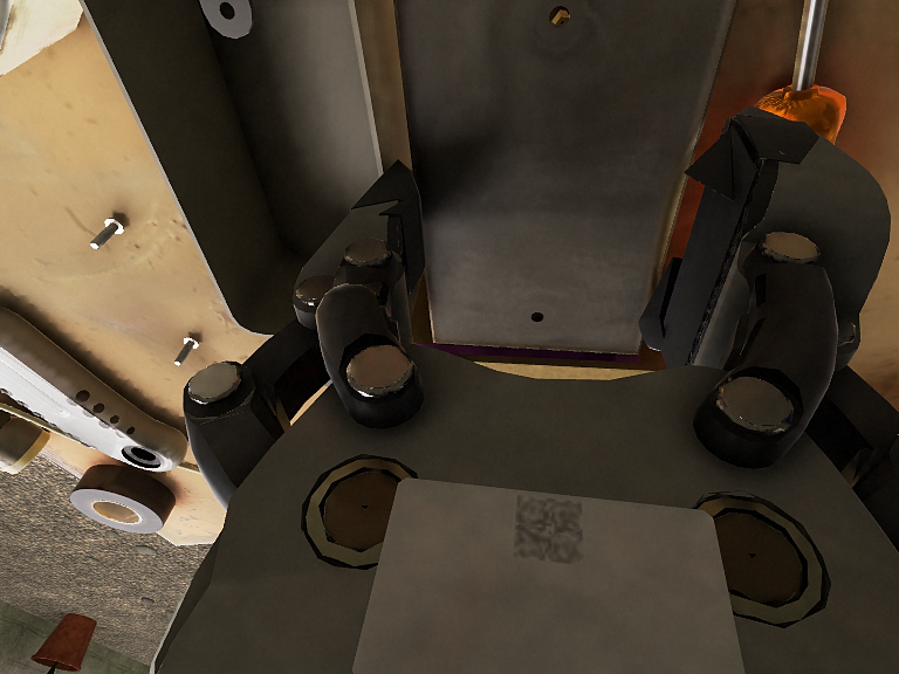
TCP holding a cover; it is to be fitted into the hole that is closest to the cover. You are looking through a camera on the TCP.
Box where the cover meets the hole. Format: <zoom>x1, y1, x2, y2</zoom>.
<zoom>330, 0, 810, 480</zoom>
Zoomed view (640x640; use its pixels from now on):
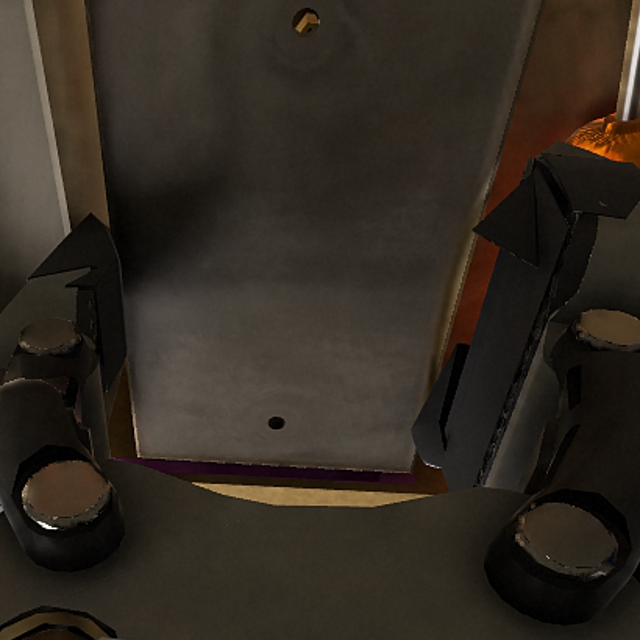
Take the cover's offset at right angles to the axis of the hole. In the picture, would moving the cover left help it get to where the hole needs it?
Yes
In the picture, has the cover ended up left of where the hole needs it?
No
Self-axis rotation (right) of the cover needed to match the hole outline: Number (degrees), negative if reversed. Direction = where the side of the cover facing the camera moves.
+0.4
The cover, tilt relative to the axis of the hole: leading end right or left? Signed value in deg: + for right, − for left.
-0.8
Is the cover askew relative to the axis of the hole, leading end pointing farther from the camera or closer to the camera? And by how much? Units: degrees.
Farther, 0.6°
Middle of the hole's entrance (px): [239, 469]
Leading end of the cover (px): [271, 463]
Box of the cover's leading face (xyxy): [137, 451, 411, 476]
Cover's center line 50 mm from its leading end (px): [286, 285]
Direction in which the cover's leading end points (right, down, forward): [0.05, 0.70, 0.71]
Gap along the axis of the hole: 1.1 mm
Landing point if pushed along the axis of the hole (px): [271, 466]
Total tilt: 1.0°
